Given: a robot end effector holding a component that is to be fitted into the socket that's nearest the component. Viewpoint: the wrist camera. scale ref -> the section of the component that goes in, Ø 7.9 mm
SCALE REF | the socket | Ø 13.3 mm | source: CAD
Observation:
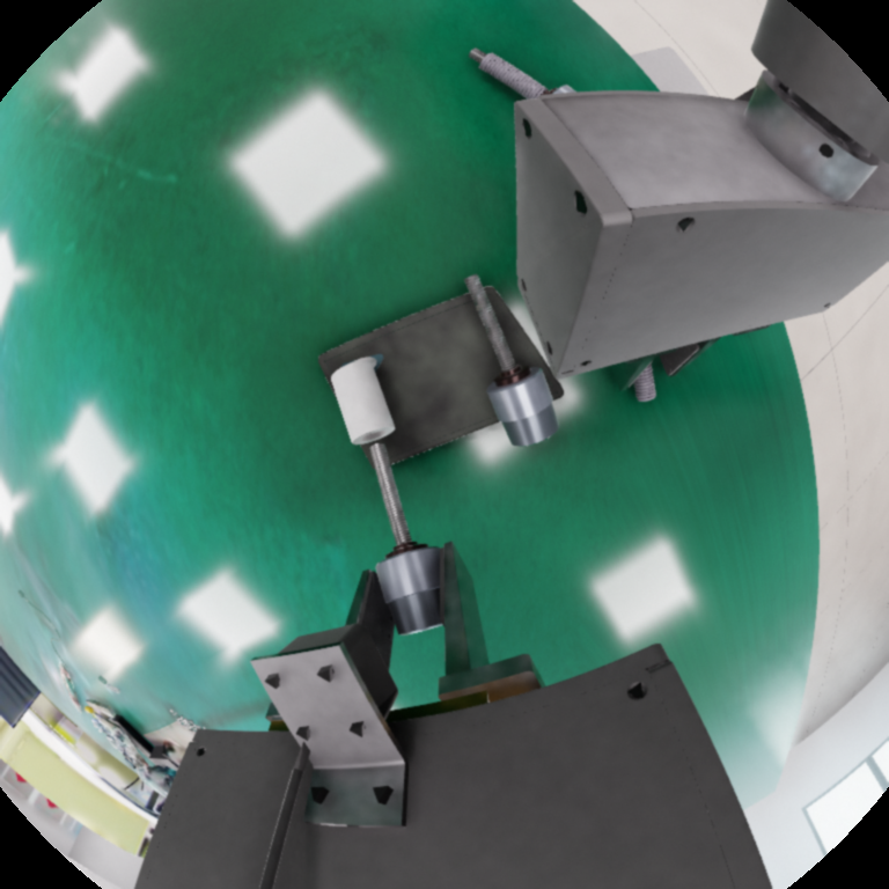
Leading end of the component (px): [377, 446]
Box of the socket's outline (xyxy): [361, 430, 386, 440]
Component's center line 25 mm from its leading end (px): [389, 491]
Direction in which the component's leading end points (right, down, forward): [-0.30, -0.87, 0.39]
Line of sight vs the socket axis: 77°
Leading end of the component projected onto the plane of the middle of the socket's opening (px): [373, 435]
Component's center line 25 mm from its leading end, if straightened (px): [394, 492]
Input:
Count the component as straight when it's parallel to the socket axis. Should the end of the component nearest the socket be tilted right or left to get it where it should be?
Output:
left
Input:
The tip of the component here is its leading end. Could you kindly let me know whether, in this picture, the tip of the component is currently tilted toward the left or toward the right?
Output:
The tip is tilted toward the right.
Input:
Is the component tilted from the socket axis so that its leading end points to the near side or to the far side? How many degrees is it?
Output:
14° to the far side
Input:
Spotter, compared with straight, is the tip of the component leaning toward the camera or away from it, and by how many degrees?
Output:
Away from the camera, 14°
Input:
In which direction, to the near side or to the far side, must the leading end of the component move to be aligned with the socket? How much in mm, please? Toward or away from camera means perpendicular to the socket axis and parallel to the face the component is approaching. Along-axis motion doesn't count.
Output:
Can't tell exactly from this view: somewhere between 5.0 mm to the near side and 7.0 mm to the far side. I'd look again from closer, or from another side.
